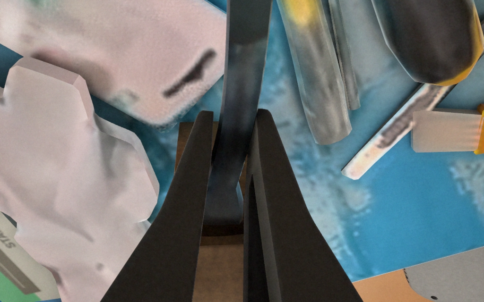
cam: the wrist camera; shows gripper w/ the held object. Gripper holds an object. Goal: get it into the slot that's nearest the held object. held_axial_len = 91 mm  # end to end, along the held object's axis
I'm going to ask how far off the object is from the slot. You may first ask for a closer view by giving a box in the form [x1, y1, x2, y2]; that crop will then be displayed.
[50, 20, 330, 300]
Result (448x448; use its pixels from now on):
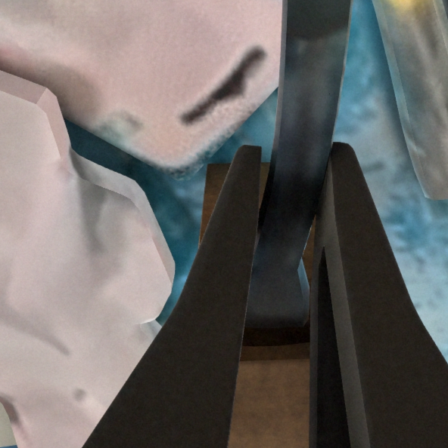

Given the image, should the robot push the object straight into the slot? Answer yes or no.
No. Tilt the object's back end 4° left and 21° away from the camera, pivoting on its leading end. Then push it straight in.
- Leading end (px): [264, 315]
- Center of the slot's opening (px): [267, 329]
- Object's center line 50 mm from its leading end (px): [283, 143]
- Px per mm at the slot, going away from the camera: 3.3
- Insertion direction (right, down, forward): [-0.01, 0.85, 0.53]
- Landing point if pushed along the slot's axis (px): [265, 329]
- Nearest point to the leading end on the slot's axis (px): [267, 315]
